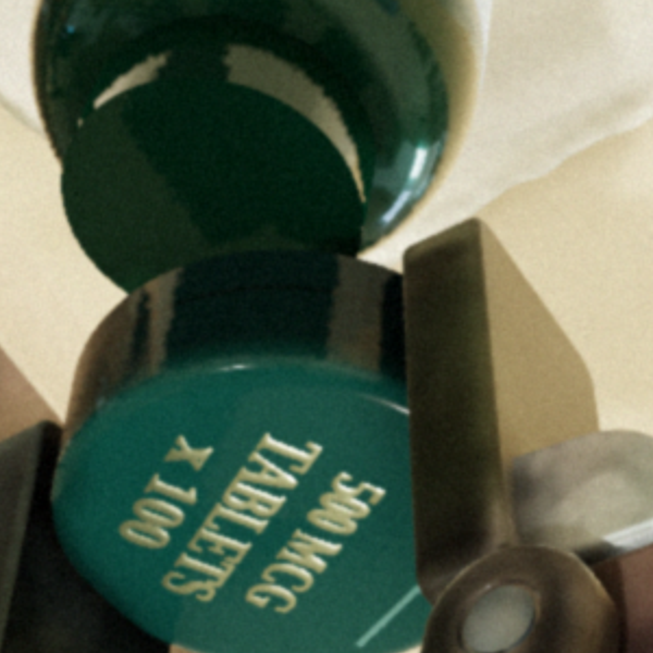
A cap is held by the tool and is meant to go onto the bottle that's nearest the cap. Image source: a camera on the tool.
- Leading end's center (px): (294,418)
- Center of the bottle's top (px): (211,209)
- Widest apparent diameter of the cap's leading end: 445 px
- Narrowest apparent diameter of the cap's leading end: 314 px
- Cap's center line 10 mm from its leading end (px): (288,500)
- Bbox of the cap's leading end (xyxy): [72, 245, 516, 560]
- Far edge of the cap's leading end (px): (253,556)
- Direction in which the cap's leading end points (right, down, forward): [0.03, -0.71, 0.71]
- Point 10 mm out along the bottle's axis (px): (192,272)
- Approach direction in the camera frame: [0.11, -0.69, 0.71]
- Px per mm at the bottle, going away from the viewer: 7.9
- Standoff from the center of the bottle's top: 24.2 mm
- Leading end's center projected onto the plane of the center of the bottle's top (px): (329,252)
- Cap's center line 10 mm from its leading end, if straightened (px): (277,498)
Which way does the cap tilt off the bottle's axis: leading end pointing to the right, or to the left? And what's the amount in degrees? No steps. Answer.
Left, 5°
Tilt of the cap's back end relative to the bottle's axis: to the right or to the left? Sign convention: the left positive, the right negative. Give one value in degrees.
-5
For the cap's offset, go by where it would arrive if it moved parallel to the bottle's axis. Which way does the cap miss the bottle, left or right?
right
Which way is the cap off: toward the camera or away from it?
Away from the camera, 1.4 mm.
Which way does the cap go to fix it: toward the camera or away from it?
Toward the camera, 1.4 mm.
